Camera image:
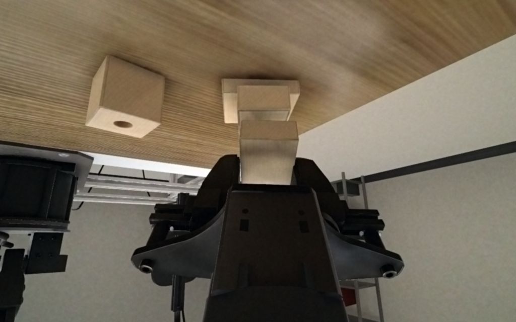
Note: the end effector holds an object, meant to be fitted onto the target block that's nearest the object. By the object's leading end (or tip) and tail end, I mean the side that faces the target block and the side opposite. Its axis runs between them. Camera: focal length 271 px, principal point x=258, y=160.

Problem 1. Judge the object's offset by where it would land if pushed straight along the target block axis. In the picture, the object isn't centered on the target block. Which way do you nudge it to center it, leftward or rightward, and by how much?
Leftward, 2.6 mm
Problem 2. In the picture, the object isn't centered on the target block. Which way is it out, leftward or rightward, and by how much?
Rightward, 2.6 mm
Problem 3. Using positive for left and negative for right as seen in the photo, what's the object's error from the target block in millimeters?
-2.6 mm
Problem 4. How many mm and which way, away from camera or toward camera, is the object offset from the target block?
5.3 mm toward the camera.
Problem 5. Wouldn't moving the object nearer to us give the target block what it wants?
No
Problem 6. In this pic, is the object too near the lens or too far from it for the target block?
Too near
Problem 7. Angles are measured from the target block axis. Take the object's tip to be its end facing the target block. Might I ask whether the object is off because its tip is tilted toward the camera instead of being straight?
No
